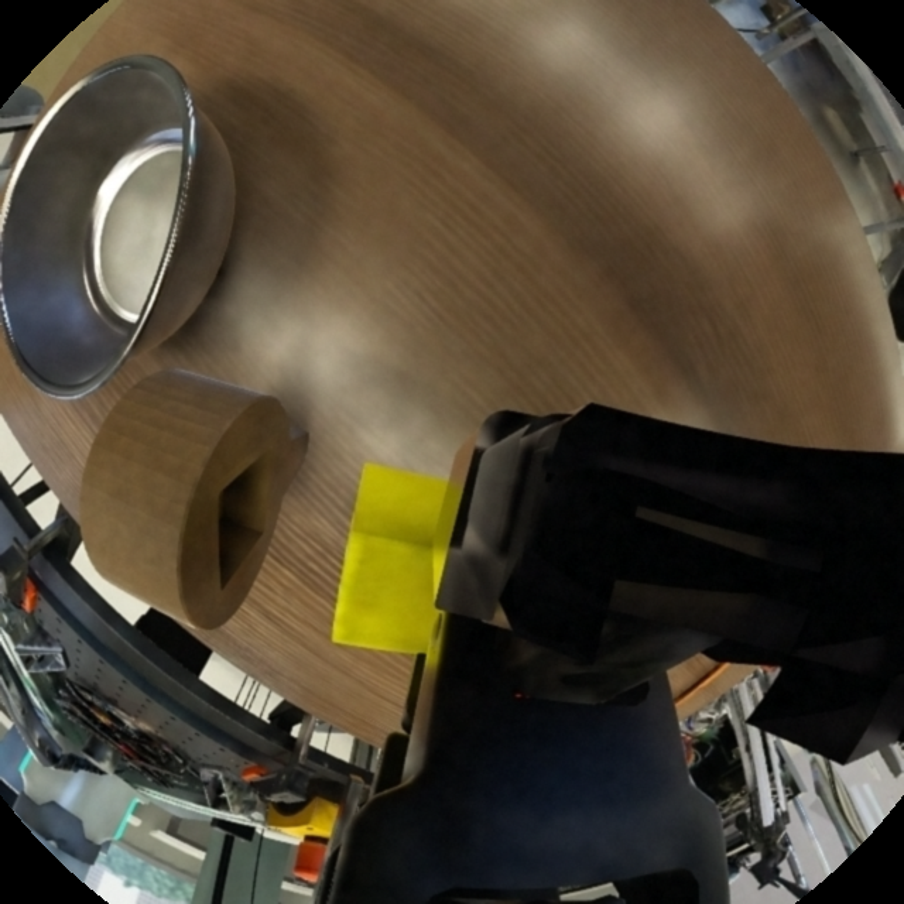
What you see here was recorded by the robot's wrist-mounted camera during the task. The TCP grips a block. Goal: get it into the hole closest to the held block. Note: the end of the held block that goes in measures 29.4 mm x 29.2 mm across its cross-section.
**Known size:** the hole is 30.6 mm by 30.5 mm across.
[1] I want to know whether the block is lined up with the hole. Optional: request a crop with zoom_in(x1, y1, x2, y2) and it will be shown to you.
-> zoom_in(30, 250, 540, 760)
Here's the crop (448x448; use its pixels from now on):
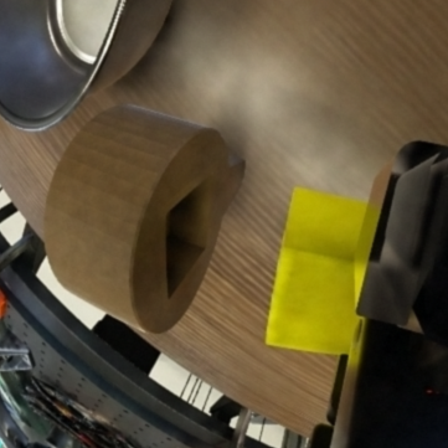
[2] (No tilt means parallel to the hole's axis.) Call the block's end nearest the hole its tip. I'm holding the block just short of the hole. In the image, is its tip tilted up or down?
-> Down
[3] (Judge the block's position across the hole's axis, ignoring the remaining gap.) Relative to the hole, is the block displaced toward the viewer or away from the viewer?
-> Toward the viewer
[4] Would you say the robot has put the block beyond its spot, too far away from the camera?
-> No
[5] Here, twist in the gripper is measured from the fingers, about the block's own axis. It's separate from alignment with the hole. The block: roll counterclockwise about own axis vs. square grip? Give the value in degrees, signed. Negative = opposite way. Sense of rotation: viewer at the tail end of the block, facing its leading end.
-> -1
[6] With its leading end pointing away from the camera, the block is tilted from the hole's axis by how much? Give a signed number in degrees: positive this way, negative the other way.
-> -5
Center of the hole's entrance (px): [189, 234]
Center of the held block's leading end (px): [278, 262]
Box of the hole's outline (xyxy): [165, 171, 213, 300]
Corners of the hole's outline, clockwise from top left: [165, 214], [213, 171], [206, 247], [168, 300]
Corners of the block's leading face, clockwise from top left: [294, 184], [263, 345], [276, 270], [280, 249]
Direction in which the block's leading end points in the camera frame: [-0.95, -0.23, -0.21]
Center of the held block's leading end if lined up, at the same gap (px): [283, 265]
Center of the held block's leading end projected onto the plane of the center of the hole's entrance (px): [167, 225]
